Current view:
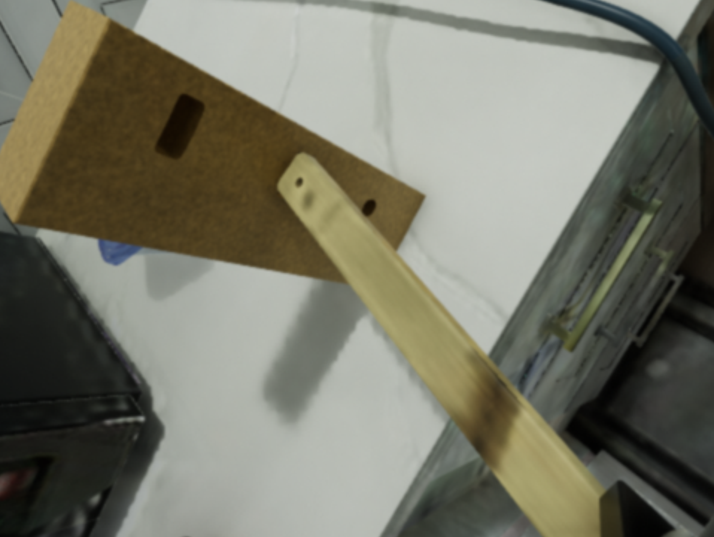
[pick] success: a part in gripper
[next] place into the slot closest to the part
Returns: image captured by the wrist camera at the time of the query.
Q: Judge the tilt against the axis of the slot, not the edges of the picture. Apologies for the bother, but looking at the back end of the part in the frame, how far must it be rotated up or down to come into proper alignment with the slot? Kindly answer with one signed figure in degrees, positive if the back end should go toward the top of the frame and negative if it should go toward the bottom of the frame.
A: +13°

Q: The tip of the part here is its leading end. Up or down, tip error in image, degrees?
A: Up 13°

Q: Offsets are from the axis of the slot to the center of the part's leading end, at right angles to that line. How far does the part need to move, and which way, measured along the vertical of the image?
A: 2.1 mm toward the bottom

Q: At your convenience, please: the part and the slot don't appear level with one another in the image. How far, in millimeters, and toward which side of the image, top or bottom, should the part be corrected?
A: Toward the bottom, 2.1 mm

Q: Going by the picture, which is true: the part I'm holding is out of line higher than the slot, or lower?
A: higher

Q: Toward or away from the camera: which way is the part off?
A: Toward the camera

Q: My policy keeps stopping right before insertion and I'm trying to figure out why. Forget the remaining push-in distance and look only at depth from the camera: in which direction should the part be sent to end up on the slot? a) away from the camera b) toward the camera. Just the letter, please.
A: a

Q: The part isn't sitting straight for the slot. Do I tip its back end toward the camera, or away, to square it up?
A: Away

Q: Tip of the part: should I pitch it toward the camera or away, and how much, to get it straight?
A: Toward, 3°
